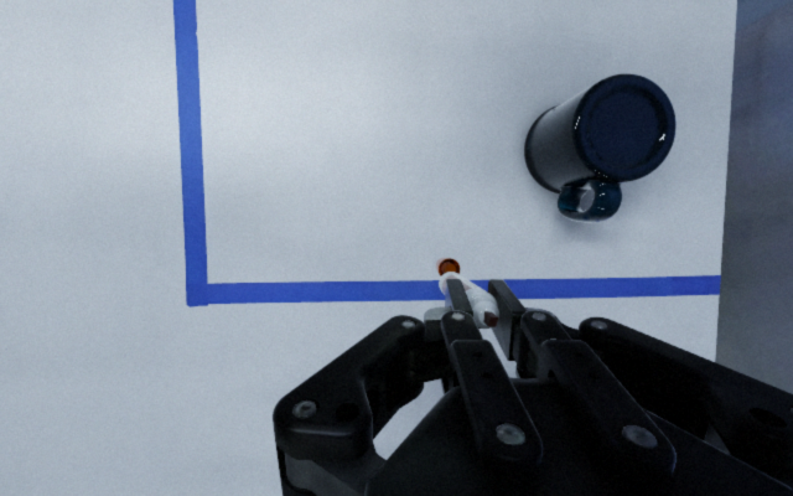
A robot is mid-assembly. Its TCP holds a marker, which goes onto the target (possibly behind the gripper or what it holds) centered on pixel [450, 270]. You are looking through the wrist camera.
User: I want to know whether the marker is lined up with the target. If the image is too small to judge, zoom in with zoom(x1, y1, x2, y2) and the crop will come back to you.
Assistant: zoom(390, 230, 520, 360)
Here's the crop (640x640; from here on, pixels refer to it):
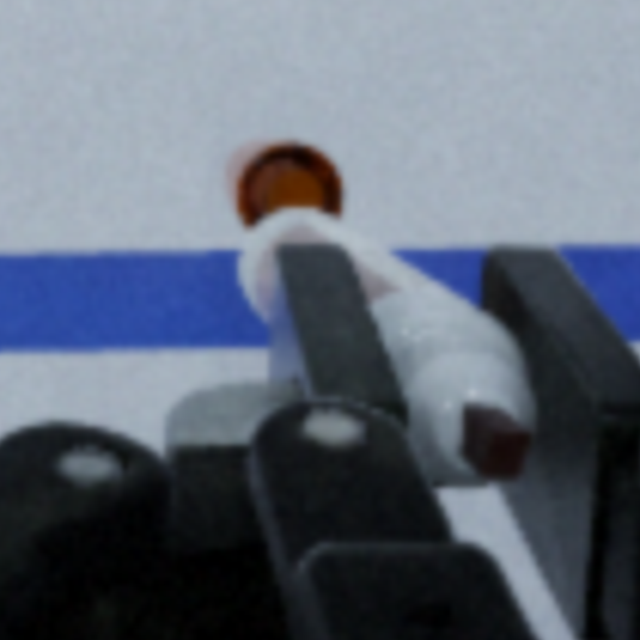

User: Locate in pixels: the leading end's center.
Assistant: (299, 267)

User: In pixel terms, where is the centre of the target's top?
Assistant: (297, 201)

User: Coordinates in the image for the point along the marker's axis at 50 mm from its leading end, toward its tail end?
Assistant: (361, 324)

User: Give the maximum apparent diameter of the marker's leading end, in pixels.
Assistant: 121 px

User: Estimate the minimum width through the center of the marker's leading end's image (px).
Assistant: 119 px

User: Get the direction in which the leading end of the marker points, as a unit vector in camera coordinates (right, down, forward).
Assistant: [0.02, -0.03, 1.00]

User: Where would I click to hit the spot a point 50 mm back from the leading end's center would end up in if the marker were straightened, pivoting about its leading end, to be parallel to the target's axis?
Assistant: (390, 344)

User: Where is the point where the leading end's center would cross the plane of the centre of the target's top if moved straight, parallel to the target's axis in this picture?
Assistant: (260, 234)

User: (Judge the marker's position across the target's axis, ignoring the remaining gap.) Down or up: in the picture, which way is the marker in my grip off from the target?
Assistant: down

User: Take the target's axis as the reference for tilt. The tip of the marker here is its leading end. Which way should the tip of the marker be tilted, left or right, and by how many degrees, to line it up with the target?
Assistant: Left, 4 degrees

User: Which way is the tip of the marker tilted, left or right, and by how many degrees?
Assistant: Right, 4 degrees

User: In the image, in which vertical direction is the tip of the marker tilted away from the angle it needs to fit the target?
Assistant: Down

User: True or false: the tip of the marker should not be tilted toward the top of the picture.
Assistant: False
